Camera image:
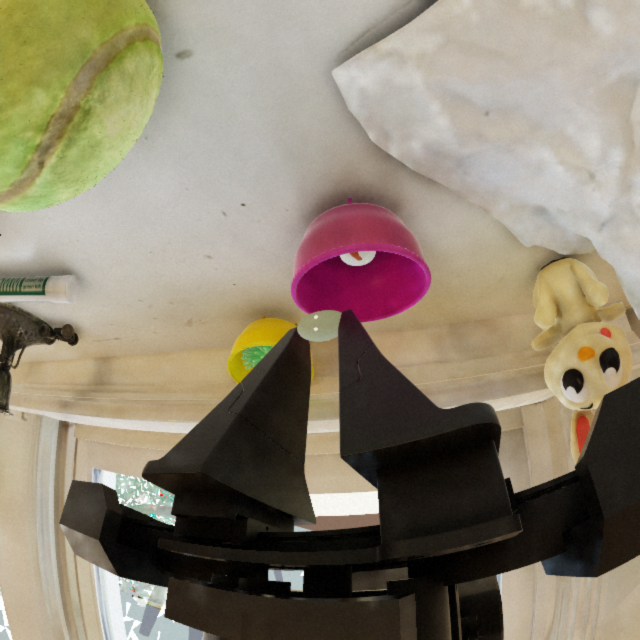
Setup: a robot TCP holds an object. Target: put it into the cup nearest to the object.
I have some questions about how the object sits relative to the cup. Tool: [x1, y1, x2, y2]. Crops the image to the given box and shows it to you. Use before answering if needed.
[180, 110, 510, 440]
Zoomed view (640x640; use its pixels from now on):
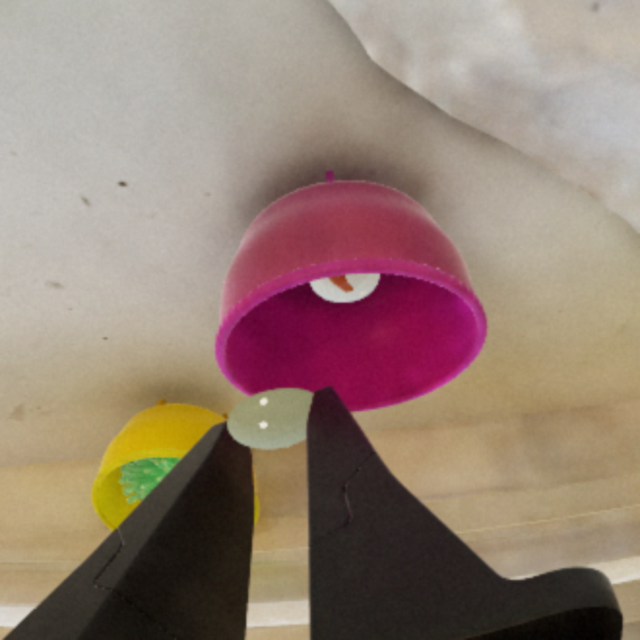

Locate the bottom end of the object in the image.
[273, 405]

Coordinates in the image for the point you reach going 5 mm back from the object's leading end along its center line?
[278, 427]

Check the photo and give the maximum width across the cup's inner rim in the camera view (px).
253 px

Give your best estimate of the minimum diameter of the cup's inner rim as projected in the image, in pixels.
133 px

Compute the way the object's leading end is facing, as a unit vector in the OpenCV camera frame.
[-0.17, -0.89, 0.41]

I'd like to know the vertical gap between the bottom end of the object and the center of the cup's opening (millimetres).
11 mm

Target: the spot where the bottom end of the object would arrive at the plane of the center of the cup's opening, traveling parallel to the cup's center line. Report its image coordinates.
[271, 358]

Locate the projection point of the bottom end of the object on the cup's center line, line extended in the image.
[358, 400]

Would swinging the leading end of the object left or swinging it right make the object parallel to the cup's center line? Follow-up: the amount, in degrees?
right, 7.6°

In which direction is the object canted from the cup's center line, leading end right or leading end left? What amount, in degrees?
left, 7.6°

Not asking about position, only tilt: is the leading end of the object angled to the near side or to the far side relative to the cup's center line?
near side

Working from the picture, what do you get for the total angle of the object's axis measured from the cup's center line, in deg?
7.9°
